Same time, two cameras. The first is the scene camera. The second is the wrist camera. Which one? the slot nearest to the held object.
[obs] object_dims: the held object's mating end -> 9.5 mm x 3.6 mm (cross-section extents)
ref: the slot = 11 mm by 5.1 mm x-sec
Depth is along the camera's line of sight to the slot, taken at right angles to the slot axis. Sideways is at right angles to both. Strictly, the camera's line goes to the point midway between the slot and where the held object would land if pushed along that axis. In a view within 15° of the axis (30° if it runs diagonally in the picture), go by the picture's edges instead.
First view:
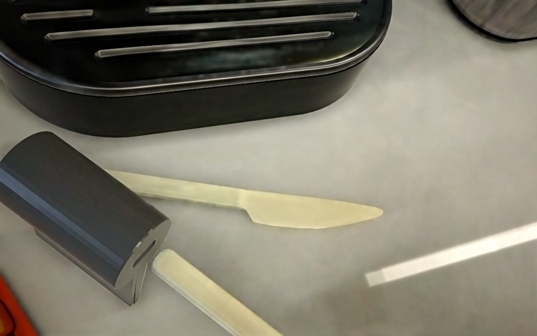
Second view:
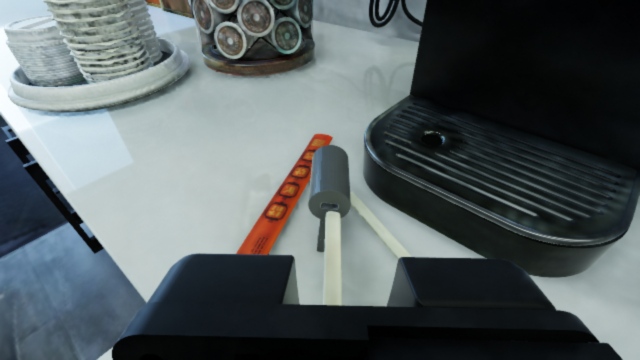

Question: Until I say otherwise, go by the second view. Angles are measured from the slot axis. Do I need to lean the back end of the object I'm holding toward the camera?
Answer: Yes.

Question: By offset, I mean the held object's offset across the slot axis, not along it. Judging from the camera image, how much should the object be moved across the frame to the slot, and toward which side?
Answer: 2 mm toward the left

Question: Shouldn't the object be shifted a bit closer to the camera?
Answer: Yes

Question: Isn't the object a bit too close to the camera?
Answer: No
